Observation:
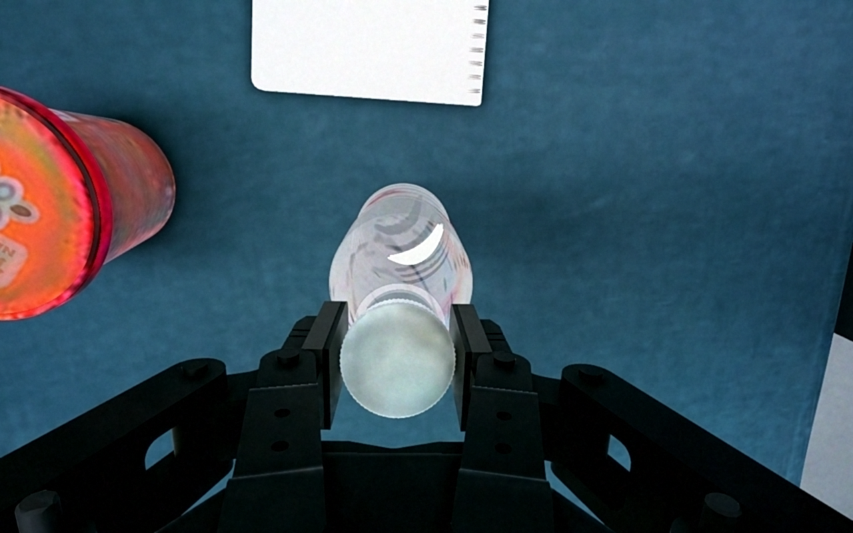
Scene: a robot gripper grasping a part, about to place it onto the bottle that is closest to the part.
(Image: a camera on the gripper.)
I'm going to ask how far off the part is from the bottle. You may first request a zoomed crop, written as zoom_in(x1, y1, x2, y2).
zoom_in(330, 230, 520, 420)
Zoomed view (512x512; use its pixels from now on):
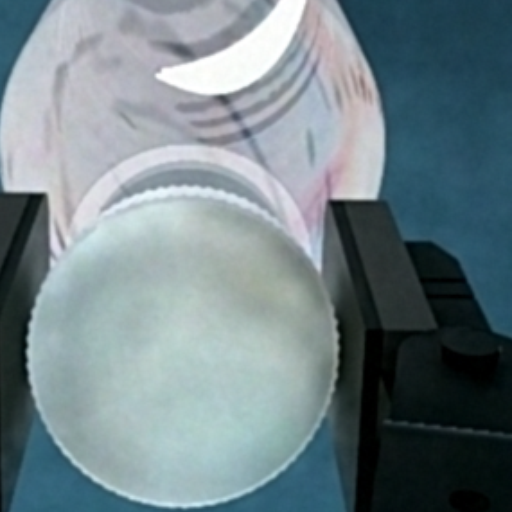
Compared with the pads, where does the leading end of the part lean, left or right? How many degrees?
0°
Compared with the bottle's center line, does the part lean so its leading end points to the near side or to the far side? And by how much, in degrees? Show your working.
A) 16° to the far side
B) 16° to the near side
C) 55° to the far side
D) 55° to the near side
If it were straight, the part would be seen about 24° from end-on
It's seen about 8° from end-on
Its back end leans 24 - 8 = 16° to the near side, so its leading end points to the far side
=> A
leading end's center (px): (185, 327)
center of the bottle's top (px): (187, 264)
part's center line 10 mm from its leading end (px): (184, 341)
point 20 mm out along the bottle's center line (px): (185, 329)
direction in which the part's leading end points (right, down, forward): [-0.05, 0.02, 1.00]
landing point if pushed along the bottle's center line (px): (187, 262)
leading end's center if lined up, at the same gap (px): (185, 329)
